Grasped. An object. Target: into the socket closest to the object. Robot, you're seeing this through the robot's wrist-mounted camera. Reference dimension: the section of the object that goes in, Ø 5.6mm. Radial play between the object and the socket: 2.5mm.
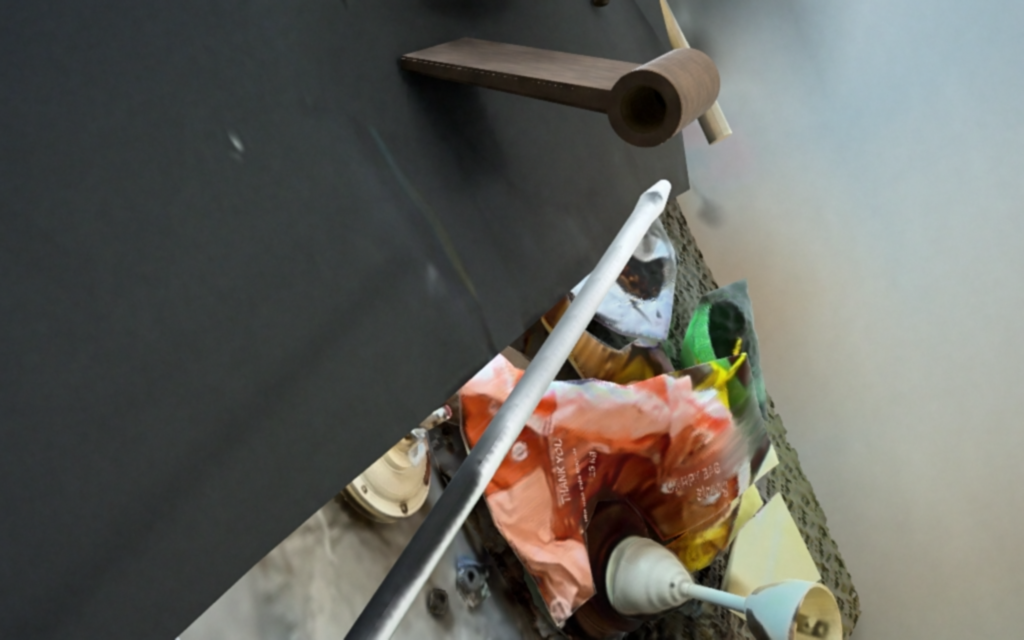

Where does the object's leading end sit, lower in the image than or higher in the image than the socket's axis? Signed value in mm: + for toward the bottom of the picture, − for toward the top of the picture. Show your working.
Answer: Leading end at [663, 186], socket at [643, 109]
Gap along the axis ≈ 23.3 mm
Pushed straight in, it lands at [689, 164]
Its miss has a component of 51.7 px toward the bottom of the picture
Scale that way ≈ 4.23 px/mm
Offset = 51.7 / 4.23 = 12.2 mm
So: 12.2
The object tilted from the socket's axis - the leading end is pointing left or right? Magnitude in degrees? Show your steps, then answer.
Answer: Leading end at [663, 186]
50 mm back along its center line: [605, 276]
If it were straight, that would be at [593, 247]
The difference has a component of 12.8 px right
At about 5.26 px/mm, that's 12.8 / 5.26 = 2.4 mm
Its tail end leans asin(2.4 / 50) = 3° that way, so its leading end points left
So: 3 deg left
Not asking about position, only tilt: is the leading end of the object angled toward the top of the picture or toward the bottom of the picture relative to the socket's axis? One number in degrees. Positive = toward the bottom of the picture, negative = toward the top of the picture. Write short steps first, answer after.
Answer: Leading end at [663, 186]
50 mm back along its center line: [605, 276]
If it were straight, that would be at [593, 247]
The difference has a component of 28.5 px toward the bottom of the picture
At about 5.23 px/mm, that's 28.5 / 5.23 = 5.4 mm
Its tail end leans asin(5.4 / 50) = 6° that way, so its leading end points toward the top of the picture
So: -6
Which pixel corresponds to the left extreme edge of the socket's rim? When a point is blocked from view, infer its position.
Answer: [621, 107]
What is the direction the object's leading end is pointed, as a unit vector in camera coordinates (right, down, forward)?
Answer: [0.32, -0.42, 0.85]
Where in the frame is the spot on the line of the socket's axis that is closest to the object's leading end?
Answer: [614, 126]
